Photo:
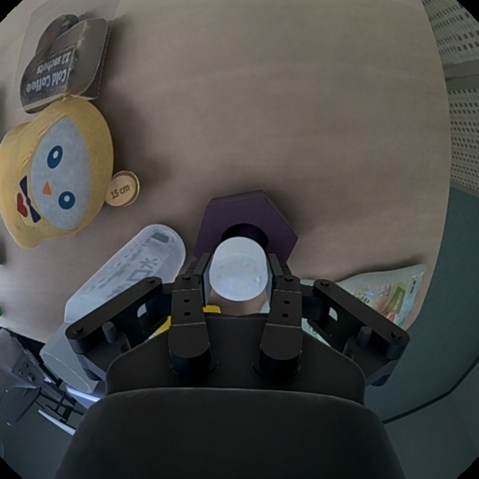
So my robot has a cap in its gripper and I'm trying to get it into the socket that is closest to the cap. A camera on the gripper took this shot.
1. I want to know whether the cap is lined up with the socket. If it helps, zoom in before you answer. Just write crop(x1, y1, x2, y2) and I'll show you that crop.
crop(190, 200, 290, 300)
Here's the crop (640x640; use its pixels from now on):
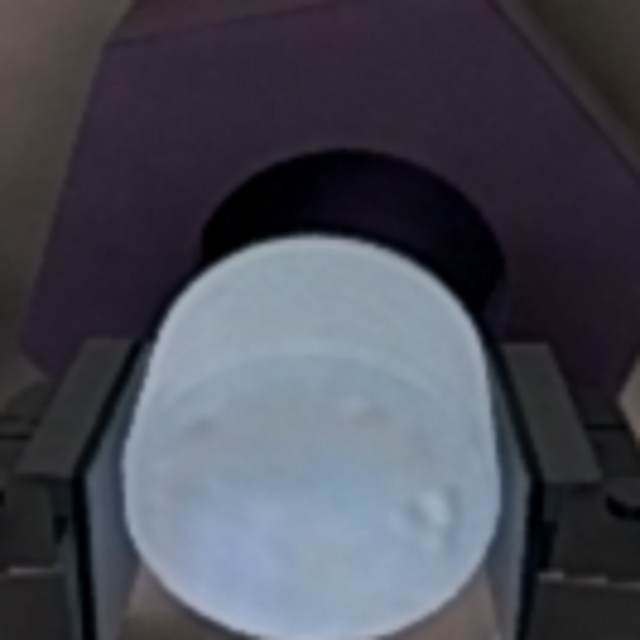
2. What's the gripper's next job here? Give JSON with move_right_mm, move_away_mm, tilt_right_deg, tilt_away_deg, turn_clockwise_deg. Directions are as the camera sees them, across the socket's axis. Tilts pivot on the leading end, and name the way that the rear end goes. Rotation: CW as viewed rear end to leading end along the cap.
{"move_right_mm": 2.4, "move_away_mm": -4.5, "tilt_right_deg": 0, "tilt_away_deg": -1, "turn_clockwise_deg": 0}
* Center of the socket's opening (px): [347, 301]
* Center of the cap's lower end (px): [319, 382]
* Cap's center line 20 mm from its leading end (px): [310, 483]
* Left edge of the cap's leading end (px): [153, 368]
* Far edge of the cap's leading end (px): [308, 516]
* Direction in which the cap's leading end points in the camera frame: [0.05, -0.43, 0.90]
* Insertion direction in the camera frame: [0.05, -0.41, 0.91]
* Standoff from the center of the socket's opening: 12.1 mm
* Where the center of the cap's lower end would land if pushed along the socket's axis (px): [324, 332]
